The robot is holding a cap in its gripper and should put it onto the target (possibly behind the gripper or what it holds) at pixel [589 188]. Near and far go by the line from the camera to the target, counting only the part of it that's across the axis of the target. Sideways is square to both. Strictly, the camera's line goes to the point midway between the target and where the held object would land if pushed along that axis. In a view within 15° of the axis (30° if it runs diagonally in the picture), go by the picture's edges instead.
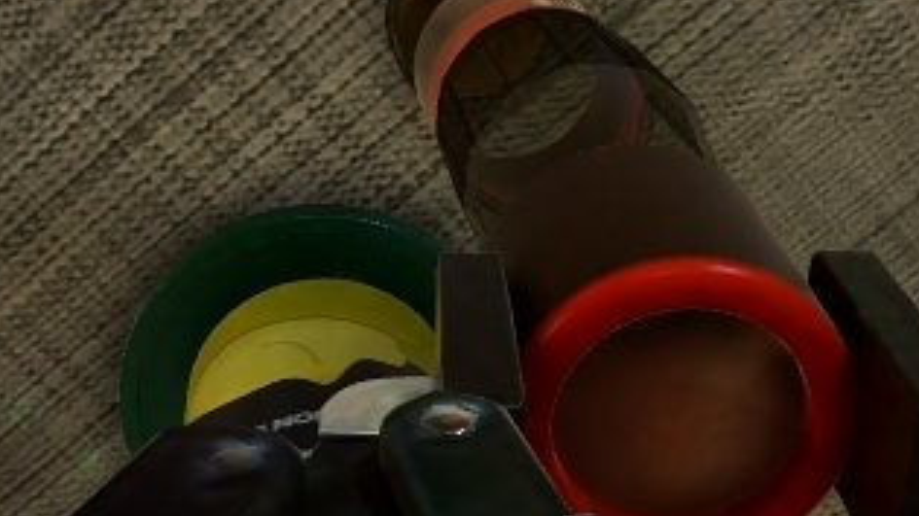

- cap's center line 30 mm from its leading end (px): (662, 400)
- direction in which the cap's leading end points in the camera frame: [0.01, -0.39, 0.92]
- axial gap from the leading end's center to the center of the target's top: 4 mm
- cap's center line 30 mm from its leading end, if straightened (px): (687, 389)
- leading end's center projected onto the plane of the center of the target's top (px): (618, 272)
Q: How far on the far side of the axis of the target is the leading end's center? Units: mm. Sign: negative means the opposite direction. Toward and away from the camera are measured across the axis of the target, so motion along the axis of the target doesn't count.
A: 12
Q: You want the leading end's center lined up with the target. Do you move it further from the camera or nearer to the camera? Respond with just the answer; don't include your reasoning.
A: nearer
